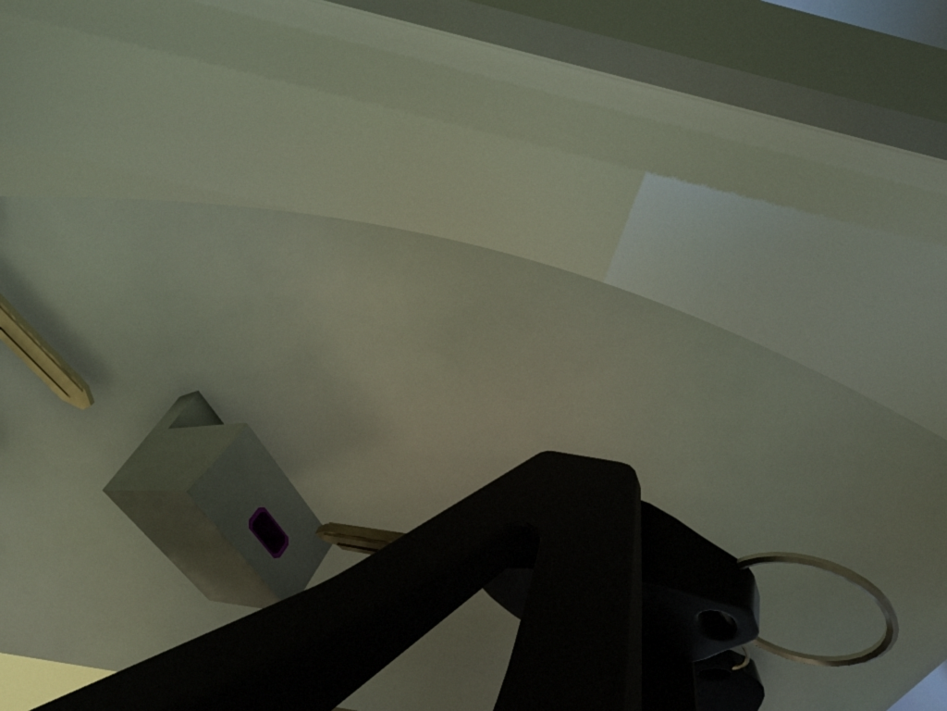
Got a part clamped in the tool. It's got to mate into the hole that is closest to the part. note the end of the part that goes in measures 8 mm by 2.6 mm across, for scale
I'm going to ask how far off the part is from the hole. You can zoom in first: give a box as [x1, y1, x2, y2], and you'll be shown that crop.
[160, 440, 380, 660]
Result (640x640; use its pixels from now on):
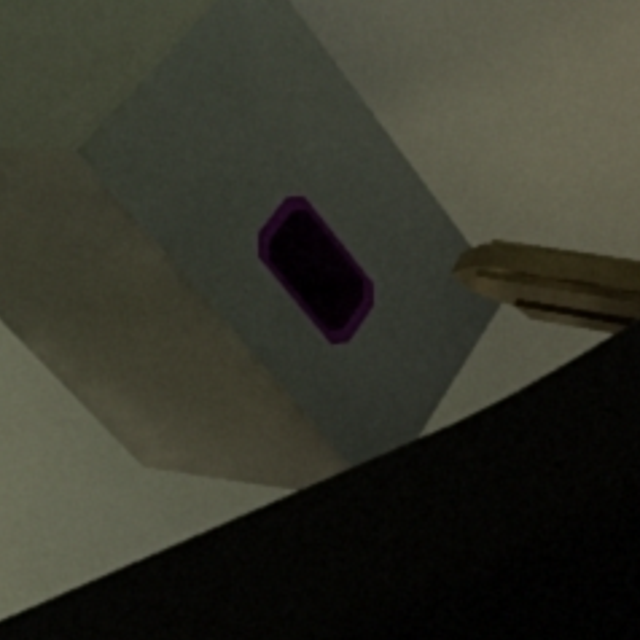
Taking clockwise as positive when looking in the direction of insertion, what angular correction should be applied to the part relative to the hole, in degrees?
13°
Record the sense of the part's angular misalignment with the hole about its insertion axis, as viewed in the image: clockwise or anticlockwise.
anticlockwise
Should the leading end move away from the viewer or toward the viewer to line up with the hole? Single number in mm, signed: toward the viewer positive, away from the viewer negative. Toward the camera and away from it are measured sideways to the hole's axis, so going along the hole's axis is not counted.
0
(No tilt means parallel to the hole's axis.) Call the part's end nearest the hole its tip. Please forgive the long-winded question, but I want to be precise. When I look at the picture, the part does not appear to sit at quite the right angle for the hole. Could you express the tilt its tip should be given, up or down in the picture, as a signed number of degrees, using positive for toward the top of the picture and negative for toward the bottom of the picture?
-4°
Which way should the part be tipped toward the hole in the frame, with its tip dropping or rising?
dropping
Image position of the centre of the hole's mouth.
[318, 270]
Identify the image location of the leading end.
[467, 272]
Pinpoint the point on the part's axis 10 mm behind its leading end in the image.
[577, 290]
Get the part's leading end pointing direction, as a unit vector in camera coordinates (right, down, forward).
[-0.85, 0.05, 0.52]
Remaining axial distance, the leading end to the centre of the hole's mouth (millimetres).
14 mm
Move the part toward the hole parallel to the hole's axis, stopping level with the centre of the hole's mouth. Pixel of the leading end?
[320, 264]
